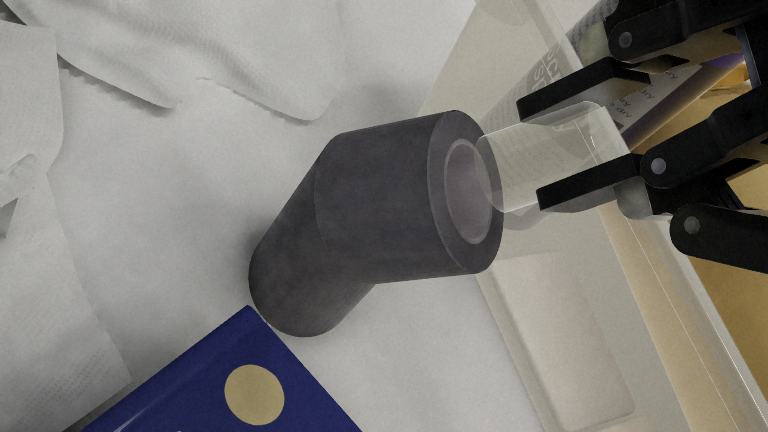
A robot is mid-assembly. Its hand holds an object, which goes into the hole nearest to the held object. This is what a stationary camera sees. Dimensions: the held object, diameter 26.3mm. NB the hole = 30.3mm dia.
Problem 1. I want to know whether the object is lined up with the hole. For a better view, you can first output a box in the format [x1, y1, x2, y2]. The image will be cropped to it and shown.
[410, 70, 690, 350]
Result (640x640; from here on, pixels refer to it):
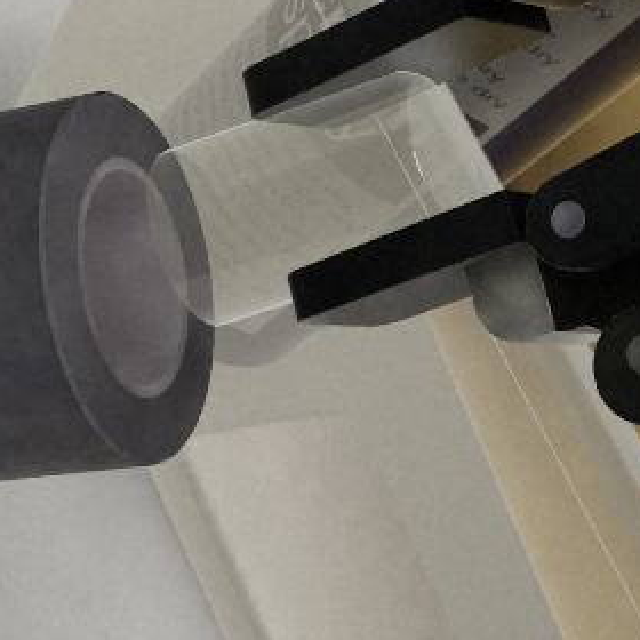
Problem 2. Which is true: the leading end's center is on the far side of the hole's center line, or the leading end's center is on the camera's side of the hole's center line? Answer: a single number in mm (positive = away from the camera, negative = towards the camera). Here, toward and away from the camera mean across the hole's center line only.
14.6
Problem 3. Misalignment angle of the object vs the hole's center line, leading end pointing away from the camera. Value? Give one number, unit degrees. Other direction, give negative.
2
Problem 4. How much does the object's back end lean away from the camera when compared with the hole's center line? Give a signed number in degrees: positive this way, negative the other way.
-2
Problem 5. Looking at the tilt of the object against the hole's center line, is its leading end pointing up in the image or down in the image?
Down
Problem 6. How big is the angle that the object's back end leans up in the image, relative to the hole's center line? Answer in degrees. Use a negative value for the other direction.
9
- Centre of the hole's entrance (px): (135, 277)
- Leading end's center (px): (195, 237)
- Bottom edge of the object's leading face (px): (221, 325)
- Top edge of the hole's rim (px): (118, 169)
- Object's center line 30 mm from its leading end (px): (384, 173)
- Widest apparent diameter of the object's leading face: 182 px
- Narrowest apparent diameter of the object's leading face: 79 px
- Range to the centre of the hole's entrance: 30.7 cm
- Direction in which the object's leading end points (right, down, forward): [-0.80, 0.27, 0.54]
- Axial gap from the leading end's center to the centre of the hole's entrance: 3.4 mm
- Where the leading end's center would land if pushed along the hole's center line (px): (174, 241)
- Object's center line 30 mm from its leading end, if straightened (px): (394, 205)
